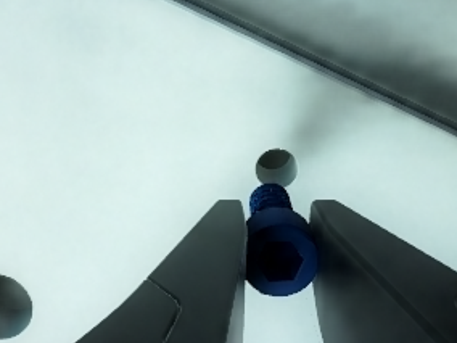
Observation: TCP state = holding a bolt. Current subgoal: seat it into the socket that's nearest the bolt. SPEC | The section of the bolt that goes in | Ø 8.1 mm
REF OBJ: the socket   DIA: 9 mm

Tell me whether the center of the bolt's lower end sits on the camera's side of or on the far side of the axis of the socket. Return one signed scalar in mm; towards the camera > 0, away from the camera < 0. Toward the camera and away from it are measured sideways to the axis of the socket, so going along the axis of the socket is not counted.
-2.5
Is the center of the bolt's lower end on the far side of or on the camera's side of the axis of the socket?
Far side
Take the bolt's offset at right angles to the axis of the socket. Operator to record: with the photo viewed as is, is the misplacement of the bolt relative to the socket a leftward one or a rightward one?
Leftward
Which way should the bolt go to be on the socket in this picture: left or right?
right
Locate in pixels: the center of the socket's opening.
x=276, y=169
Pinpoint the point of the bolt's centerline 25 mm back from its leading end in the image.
x=278, y=252
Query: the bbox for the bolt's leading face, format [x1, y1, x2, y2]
[249, 181, 289, 219]
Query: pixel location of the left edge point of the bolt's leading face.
x=249, y=205
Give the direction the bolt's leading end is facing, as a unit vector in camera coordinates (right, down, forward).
[0.04, -0.24, 0.97]
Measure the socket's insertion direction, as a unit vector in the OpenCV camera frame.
[0.03, -0.25, 0.97]
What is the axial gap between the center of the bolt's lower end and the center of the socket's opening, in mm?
11.5 mm
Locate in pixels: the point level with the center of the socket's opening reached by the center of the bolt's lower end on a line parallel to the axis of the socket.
x=265, y=182
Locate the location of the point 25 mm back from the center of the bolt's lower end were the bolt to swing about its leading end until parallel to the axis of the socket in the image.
x=279, y=254
